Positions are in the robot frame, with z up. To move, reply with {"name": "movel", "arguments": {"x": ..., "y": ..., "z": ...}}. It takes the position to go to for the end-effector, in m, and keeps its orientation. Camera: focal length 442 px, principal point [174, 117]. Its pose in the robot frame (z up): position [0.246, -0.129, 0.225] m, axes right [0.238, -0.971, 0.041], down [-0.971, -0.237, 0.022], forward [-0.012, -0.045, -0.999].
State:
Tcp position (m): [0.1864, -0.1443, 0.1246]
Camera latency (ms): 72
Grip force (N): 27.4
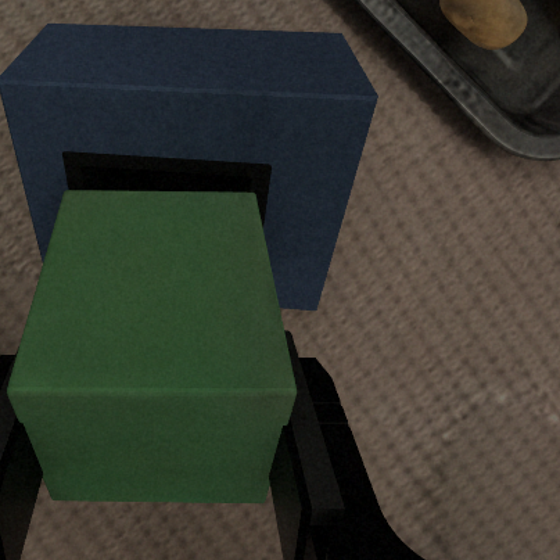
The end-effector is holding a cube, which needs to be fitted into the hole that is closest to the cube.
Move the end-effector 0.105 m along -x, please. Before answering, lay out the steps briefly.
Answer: Now at [0.1864, -0.1443, 0.1246]
Move by [-0.1050, 0.0000, 0.0000]
x: 0.1864 - 0.1050 = 0.0814
y: -0.1443 + 0.0000 = -0.1443
z: 0.1246 + 0.0000 = 0.1246
Answer: {"name": "movel", "arguments": {"x": 0.0814, "y": -0.1443, "z": 0.1246}}
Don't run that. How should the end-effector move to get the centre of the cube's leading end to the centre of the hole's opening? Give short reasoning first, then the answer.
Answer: Now at [0.1864, -0.1443, 0.1246]
Move by [0.0022, -0.0011, -0.0165]
x: 0.1864 + 0.0022 = 0.1886
y: -0.1443 - 0.0011 = -0.1454
z: 0.1246 - 0.0165 = 0.1081
Answer: {"name": "movel", "arguments": {"x": 0.1886, "y": -0.1454, "z": 0.1081}}
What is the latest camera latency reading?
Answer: 72 ms
